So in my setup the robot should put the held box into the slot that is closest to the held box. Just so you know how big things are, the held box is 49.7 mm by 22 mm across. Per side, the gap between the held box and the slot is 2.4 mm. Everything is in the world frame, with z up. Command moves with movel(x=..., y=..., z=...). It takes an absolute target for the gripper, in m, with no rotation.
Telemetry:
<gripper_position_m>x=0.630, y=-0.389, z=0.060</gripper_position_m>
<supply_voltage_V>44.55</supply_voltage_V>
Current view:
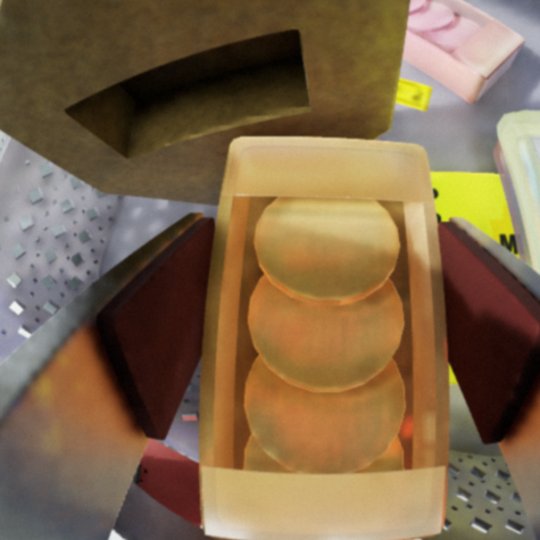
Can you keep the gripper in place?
movel(x=0.630, y=-0.389, z=0.060)
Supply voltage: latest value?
44.55 V
